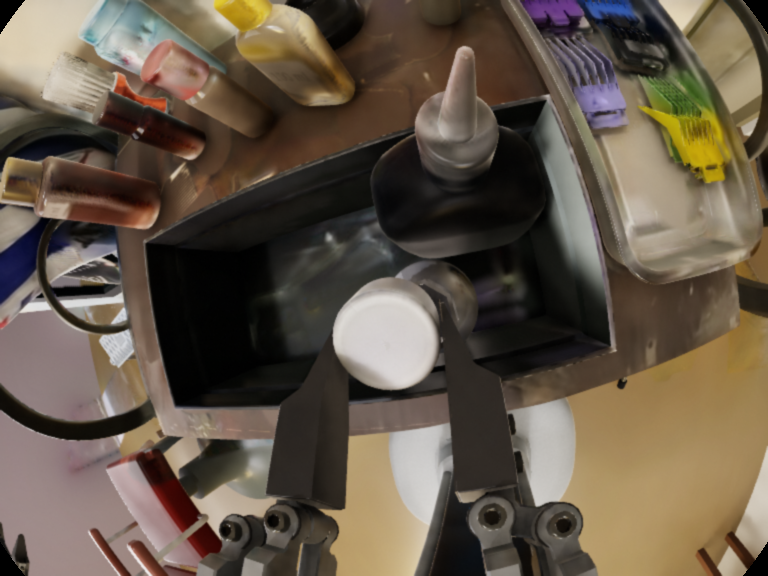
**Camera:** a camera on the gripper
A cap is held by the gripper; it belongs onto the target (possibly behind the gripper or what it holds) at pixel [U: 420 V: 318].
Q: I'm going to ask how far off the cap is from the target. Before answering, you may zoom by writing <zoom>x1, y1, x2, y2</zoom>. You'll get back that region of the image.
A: <zoom>310, 220, 490, 400</zoom>
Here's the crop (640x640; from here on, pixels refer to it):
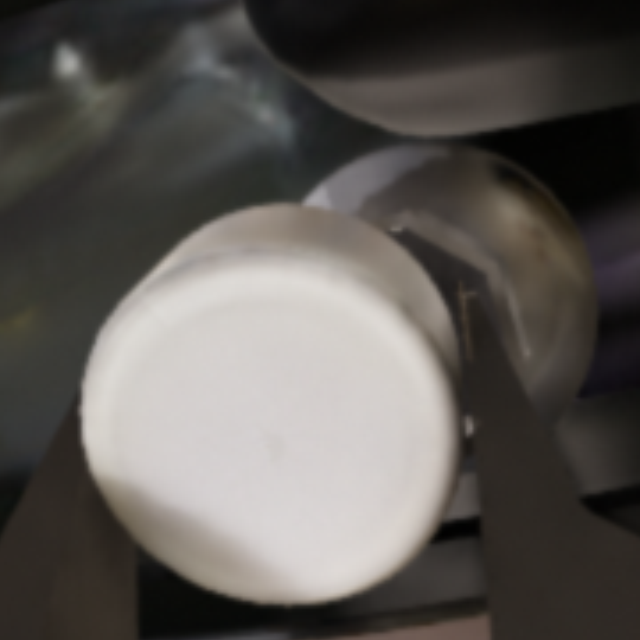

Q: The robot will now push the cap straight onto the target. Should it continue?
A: No. Swing the cap's rear end 7° to the left and 11° toward the top of the picture, pivoting on its leading end. Move the cap 0.8 cm to the right and 0.1 cm toward the top of the picture. Then push it straight on.

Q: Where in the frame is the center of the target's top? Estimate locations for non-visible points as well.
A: (391, 349)

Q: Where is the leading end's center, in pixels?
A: (295, 366)

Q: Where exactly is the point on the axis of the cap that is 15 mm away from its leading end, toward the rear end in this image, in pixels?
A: (279, 426)

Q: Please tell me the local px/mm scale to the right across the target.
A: 9.9

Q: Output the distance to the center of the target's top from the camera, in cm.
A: 11.3 cm

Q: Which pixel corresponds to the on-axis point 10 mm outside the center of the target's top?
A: (376, 364)

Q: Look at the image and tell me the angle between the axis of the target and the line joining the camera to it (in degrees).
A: 11°

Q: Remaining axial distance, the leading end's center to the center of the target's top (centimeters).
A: Unclear from nearly end-on: roughly 0 to 1.2 cm. A look from the side would help.

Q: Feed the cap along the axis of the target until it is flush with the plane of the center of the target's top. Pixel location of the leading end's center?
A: (309, 357)

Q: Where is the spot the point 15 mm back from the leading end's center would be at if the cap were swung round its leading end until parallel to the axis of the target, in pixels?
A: (255, 393)

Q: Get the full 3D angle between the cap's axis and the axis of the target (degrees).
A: 13°
